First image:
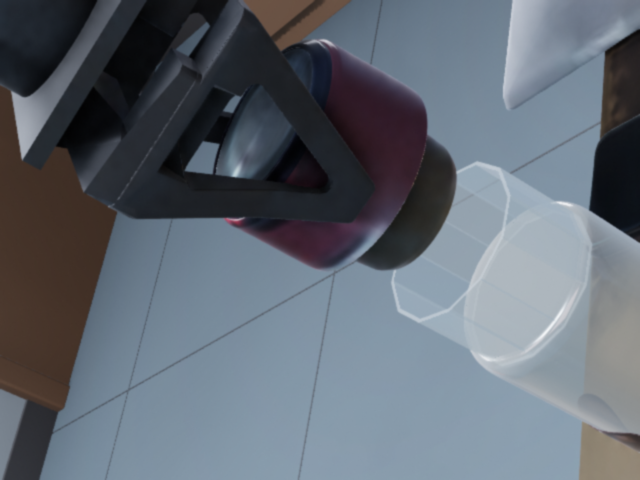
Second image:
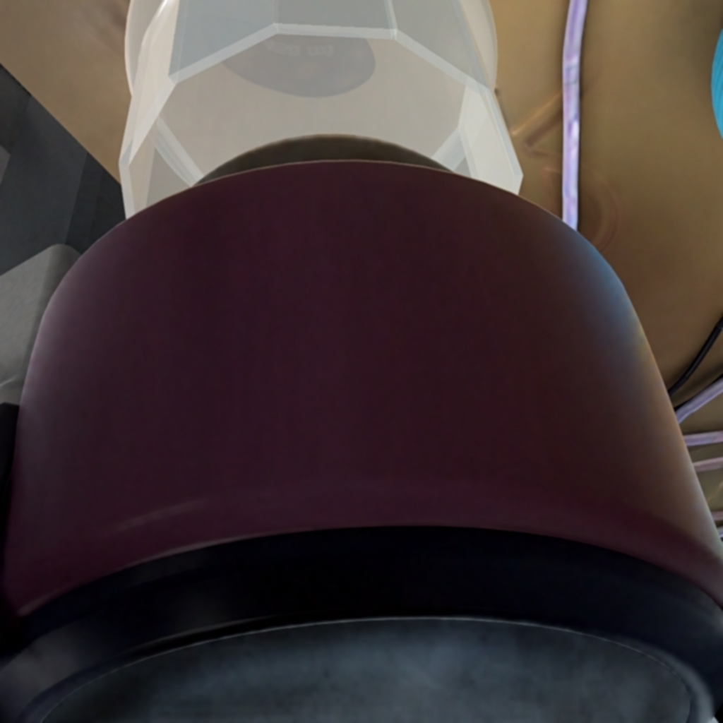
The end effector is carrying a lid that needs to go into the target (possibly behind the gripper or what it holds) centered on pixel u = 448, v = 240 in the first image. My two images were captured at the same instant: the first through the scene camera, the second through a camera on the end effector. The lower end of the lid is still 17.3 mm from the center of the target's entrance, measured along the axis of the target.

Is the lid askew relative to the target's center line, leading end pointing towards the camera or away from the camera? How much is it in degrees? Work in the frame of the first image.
0°
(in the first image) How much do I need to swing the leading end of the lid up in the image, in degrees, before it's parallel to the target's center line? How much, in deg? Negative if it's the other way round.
-1
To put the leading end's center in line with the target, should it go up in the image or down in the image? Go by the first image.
down
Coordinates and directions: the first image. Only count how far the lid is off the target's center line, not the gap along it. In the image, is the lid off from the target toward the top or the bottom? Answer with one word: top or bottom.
top
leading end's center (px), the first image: [415, 211]
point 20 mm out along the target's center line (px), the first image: [404, 215]
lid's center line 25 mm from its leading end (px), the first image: [357, 179]
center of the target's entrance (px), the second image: [324, 212]
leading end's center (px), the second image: [331, 271]
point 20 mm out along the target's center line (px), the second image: [330, 300]
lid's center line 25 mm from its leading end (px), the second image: [340, 410]
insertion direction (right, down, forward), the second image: [-0.08, -0.73, 0.68]
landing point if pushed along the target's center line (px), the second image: [325, 196]
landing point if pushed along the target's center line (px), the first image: [452, 232]
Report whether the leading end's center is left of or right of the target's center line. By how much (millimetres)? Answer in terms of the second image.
0.4 mm right
